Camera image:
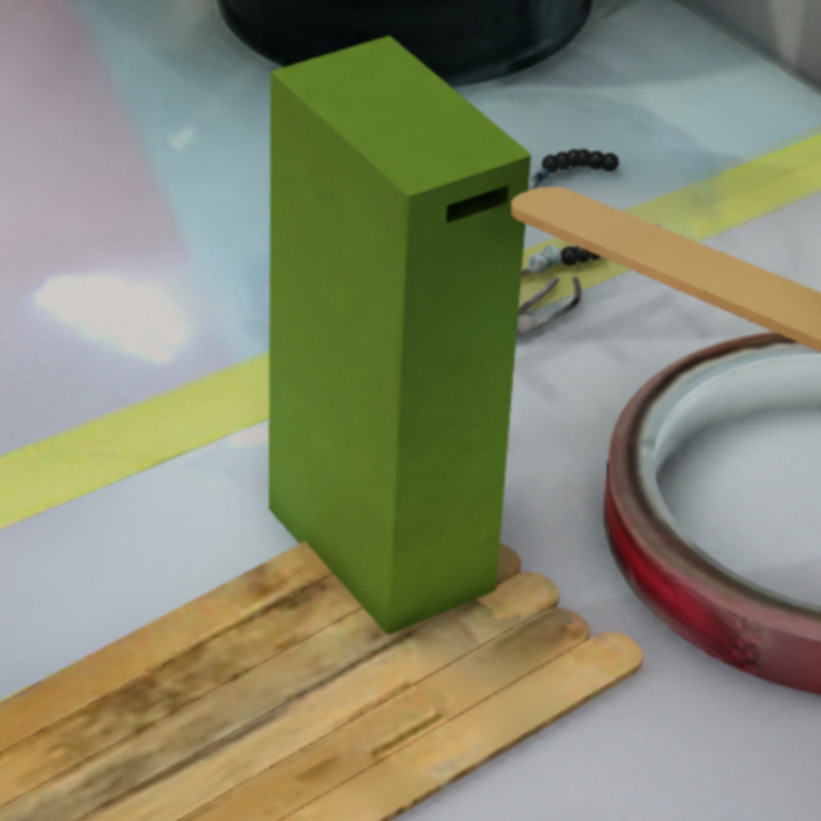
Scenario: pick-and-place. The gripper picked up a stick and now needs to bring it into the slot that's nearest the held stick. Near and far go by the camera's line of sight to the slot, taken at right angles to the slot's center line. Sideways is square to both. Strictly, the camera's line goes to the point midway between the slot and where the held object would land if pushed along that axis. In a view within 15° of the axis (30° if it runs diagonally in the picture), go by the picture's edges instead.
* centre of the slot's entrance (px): (477, 204)
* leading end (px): (526, 197)
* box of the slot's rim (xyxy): [446, 184, 508, 223]
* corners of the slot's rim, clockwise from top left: (447, 205), (508, 184), (507, 202), (446, 223)
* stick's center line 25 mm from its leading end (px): (641, 246)
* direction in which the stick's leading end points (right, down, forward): [-0.54, -0.33, 0.78]
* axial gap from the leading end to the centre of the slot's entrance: 14 mm
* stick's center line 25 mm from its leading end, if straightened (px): (630, 286)
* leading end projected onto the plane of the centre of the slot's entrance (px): (473, 152)
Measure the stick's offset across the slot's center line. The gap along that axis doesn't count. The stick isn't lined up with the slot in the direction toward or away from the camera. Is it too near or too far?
Too near
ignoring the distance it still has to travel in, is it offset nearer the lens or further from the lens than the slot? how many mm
nearer the lens, 8 mm
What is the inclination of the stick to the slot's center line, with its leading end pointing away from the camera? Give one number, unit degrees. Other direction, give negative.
7.4
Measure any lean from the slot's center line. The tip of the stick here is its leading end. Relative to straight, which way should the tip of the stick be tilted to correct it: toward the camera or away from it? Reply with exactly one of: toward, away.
toward
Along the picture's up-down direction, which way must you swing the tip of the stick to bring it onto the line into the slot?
Upward
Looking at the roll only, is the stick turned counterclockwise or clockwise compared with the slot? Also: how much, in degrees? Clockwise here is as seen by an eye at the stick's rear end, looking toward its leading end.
1.2 deg clockwise
